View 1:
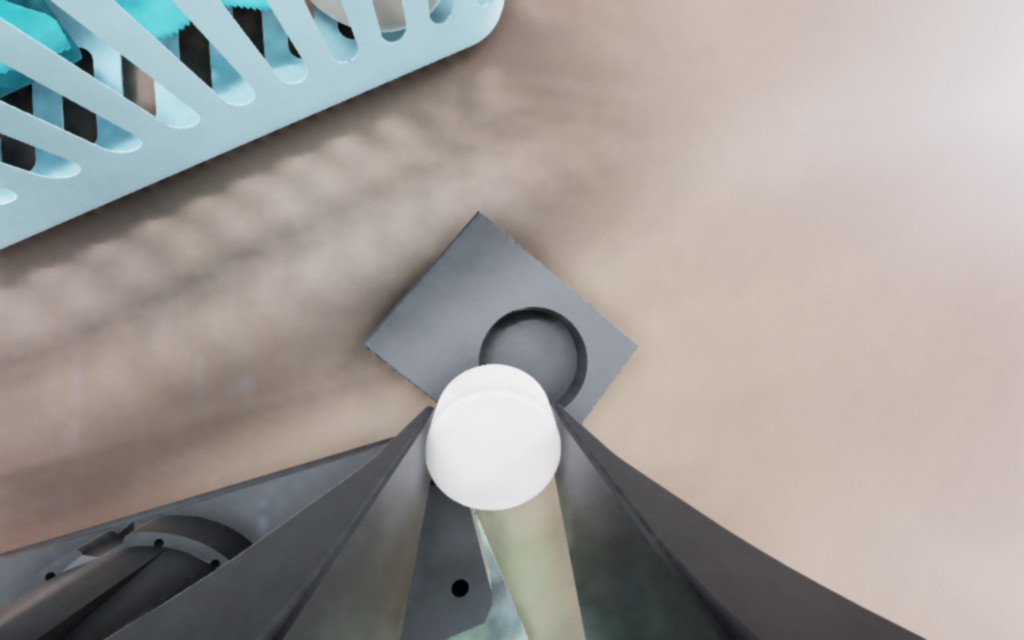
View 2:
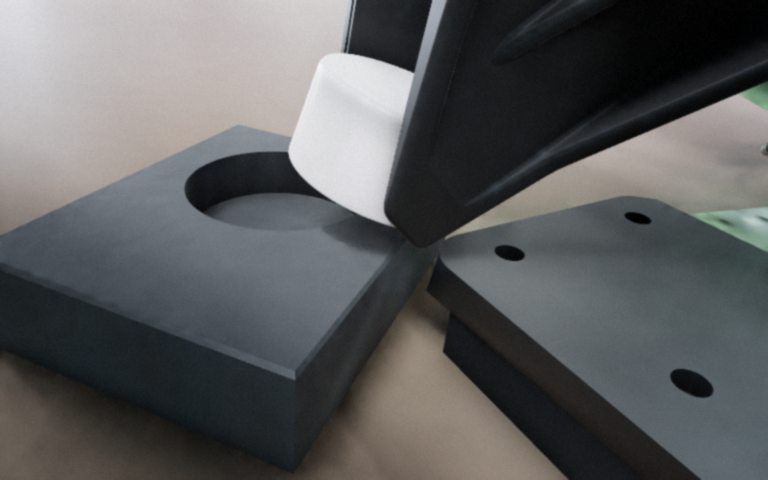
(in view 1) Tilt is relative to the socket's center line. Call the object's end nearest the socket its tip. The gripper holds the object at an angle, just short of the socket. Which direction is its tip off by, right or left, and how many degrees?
Right, 4 degrees
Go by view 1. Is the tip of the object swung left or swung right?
It's swung right.
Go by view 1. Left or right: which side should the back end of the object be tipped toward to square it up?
Right
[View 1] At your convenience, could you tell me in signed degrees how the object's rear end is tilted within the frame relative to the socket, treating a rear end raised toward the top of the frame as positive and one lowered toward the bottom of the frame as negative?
-16°
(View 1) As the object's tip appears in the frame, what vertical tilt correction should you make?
Tip tilted down
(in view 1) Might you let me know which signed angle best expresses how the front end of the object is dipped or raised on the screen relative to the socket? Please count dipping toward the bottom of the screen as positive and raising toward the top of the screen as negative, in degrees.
-16°
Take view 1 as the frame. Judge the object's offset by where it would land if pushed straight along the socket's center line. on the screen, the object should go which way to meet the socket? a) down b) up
b
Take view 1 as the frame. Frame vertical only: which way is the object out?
Toward the bottom
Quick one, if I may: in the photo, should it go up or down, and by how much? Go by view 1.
Up, 18.2 mm
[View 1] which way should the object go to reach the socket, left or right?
right
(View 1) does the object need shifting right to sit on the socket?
yes
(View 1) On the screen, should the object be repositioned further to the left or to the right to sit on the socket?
It should be repositioned further to the right.
